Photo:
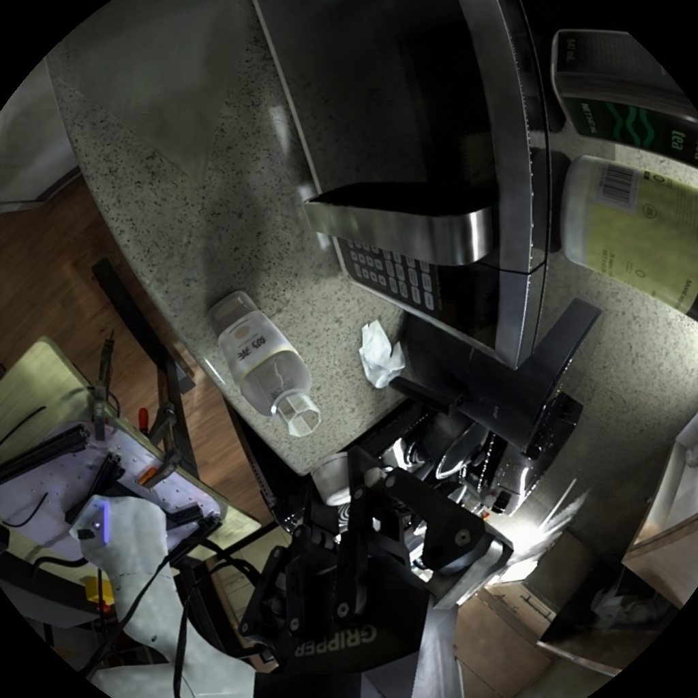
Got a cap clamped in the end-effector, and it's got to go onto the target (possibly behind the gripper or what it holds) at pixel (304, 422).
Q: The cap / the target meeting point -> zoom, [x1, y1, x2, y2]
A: [250, 370, 400, 520]
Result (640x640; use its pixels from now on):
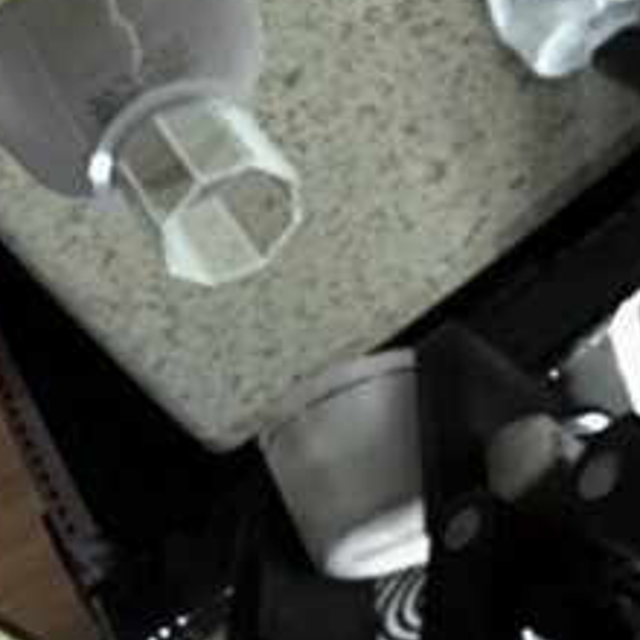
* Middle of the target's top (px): [233, 225]
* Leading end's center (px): [357, 403]
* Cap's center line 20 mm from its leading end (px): [410, 518]
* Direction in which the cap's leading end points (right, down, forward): [-0.40, -0.60, 0.69]
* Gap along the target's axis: 37.1 mm
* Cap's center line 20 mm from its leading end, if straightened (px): [431, 499]
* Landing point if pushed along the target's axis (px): [242, 249]

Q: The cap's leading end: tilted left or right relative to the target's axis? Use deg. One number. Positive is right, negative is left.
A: 11

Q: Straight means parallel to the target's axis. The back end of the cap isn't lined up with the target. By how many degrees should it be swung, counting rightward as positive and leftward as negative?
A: +11°

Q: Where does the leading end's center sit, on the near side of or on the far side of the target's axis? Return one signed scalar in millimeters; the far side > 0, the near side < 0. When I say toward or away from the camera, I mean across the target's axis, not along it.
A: 6.4

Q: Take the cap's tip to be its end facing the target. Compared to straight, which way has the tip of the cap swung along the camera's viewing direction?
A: Toward the camera
